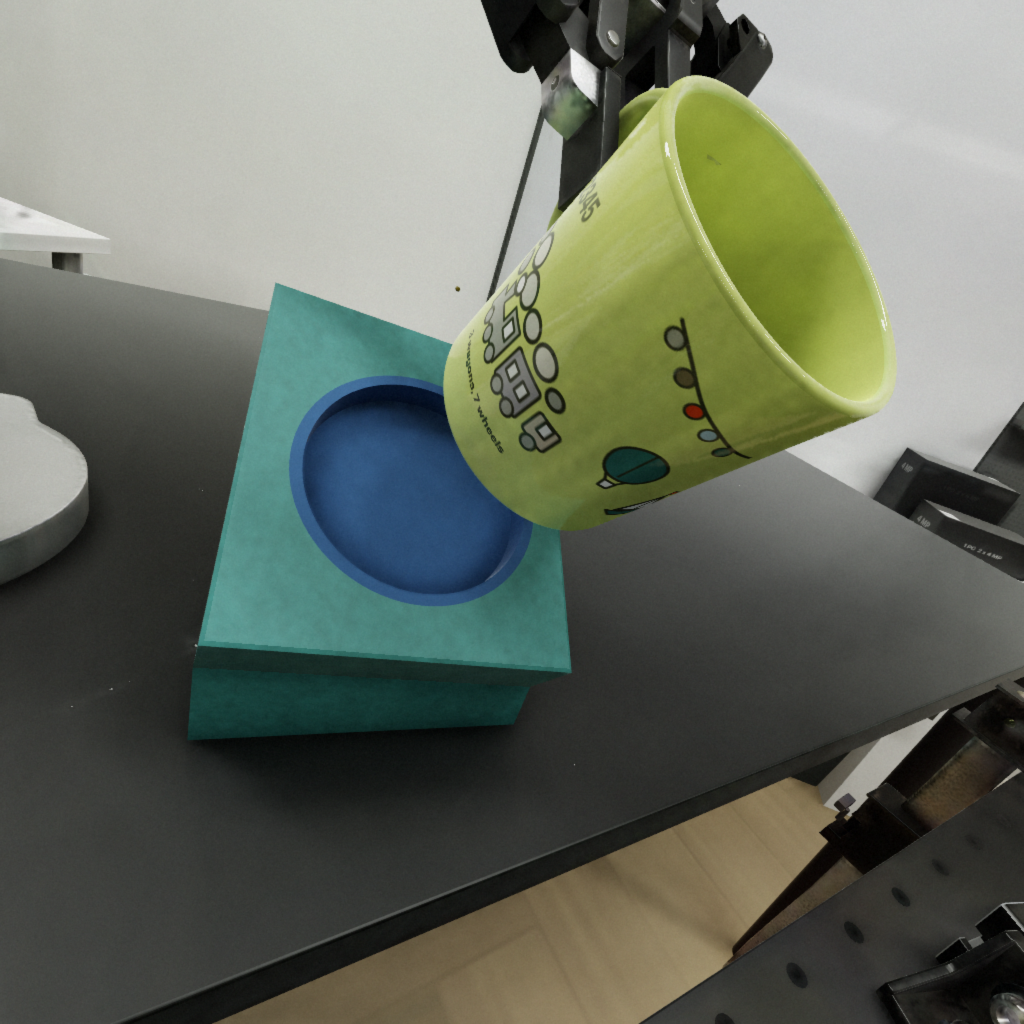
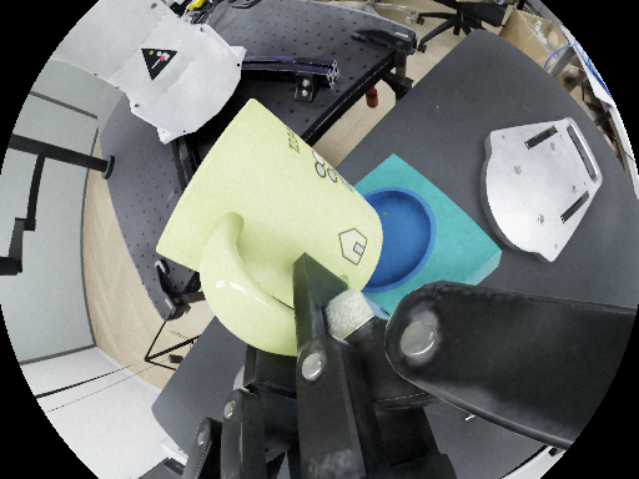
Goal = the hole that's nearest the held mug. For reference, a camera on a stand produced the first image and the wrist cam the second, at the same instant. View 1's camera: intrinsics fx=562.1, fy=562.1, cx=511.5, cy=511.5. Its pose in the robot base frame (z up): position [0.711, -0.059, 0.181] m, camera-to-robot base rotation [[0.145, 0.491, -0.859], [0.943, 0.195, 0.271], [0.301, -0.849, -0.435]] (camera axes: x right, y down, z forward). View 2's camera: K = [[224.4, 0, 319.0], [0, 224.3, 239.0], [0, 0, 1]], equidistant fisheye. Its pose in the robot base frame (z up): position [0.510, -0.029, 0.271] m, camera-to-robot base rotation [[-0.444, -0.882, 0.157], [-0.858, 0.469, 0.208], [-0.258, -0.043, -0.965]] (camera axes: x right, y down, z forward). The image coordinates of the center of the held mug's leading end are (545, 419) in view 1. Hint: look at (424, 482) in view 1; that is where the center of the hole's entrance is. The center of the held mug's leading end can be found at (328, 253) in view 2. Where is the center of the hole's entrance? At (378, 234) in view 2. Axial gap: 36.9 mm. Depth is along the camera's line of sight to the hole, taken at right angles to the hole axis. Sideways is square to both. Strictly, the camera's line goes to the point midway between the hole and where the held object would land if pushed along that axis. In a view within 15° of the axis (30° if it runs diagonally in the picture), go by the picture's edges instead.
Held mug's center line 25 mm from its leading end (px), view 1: (591, 387)
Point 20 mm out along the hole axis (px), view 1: (445, 455)
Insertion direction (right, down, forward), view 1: [-0.48, 0.41, 0.77]
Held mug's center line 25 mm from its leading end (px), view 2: (301, 236)
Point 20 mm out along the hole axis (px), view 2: (367, 222)
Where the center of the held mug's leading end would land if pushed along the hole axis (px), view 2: (354, 271)
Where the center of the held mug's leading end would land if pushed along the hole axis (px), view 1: (497, 468)

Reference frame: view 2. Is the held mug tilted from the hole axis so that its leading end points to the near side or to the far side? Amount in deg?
Near side, 7 deg

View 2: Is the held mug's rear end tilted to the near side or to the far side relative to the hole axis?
Far side

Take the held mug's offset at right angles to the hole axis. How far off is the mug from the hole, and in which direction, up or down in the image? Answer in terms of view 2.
34 mm down

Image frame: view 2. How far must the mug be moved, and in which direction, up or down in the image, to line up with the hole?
34 mm up

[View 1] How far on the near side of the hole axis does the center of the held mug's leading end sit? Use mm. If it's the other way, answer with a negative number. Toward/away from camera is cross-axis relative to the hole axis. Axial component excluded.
-30

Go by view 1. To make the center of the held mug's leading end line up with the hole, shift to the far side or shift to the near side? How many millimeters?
Near side, 30 mm

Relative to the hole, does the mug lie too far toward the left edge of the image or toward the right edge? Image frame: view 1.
It lies too far toward the right edge.
